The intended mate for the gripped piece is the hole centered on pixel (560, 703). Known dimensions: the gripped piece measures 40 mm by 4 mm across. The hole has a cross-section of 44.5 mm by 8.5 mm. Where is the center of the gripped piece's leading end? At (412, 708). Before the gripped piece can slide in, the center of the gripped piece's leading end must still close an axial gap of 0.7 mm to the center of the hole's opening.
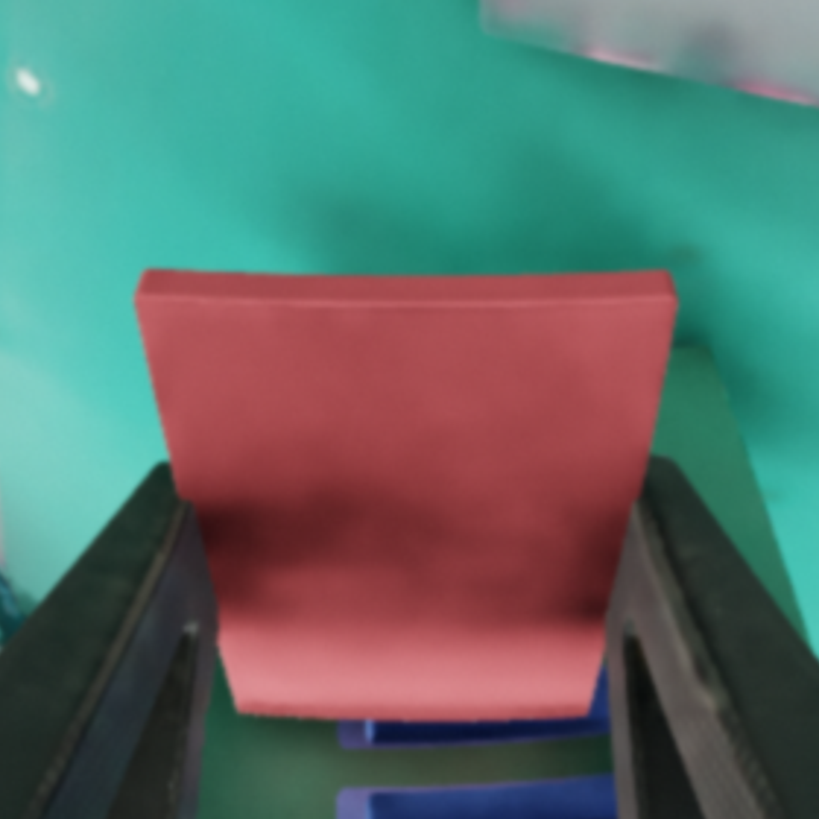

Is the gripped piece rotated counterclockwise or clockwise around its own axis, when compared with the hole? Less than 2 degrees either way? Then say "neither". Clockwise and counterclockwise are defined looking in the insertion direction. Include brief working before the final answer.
Across its leading end, its midline runs from (238, 700) to (587, 704)
Matched to the hole, that would run from (237, 707) to (586, 697)
So it's rolled about 3° clockwise
Answer: Clockwise
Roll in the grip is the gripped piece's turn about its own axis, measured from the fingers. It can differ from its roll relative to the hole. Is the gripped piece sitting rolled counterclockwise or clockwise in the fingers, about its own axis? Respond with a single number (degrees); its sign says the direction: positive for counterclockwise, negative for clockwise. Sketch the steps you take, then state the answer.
Across its leading end, its midline runs from (238, 700) to (587, 704)
Square in the fingers, that would run from (238, 702) to (587, 702)
So it's rolled about 1° clockwise
Answer: -1
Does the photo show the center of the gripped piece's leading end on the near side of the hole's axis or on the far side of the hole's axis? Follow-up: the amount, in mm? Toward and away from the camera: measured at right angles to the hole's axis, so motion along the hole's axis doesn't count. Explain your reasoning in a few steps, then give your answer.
Leading end at (412, 708), hole at (560, 703)
Gap along the axis ≈ 0.7 mm
Pushed straight in, it lands at (412, 711)
Its miss has a component of 15.3 px to the near side
Scale that way ≈ 7.15 px/mm
Offset = 15.3 / 7.15 = 2.1 mm
Answer: 2.1 mm to the near side
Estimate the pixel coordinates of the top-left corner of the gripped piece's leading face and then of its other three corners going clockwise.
(240, 686), (585, 689), (588, 718), (236, 714)
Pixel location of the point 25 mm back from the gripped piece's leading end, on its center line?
(410, 602)
